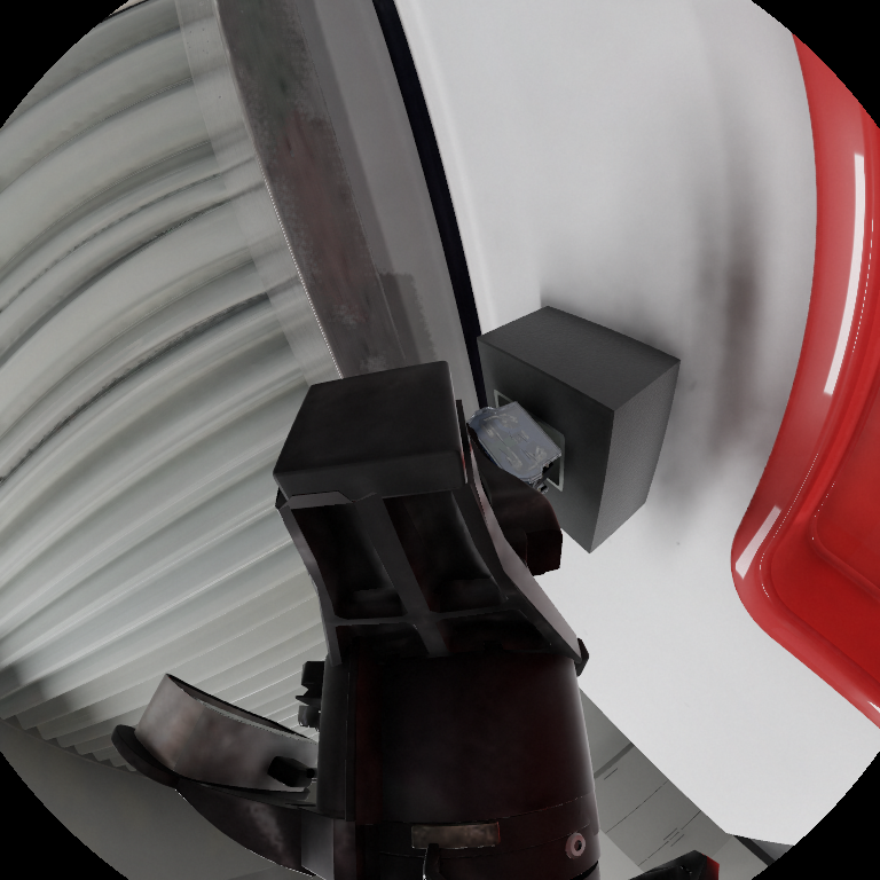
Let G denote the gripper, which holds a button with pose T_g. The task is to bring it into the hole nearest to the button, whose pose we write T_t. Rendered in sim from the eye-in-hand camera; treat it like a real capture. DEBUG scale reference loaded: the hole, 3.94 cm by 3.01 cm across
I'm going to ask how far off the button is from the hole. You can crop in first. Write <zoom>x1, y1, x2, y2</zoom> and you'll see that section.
<zoom>430, 360, 610, 540</zoom>
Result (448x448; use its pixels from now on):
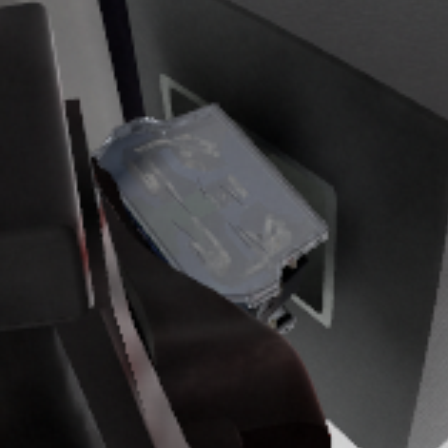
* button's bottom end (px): (257, 217)
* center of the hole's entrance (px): (245, 199)
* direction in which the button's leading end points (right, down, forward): [0.88, -0.39, 0.26]
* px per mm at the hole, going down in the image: 5.7
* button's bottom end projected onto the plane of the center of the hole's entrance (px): (274, 206)

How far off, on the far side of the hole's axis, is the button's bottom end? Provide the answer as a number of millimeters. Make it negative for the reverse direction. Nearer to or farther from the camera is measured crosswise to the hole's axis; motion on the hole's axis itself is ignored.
-8

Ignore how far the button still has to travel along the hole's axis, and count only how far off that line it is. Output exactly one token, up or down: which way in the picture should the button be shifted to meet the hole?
up

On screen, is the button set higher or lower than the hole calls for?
lower

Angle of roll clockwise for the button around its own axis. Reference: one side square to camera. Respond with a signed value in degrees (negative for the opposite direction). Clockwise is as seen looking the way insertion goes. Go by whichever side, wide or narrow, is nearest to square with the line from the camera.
-28

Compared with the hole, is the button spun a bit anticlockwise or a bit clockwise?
clockwise

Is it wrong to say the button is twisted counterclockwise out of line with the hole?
Yes

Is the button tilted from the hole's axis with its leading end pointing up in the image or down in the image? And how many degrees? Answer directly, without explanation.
6° down
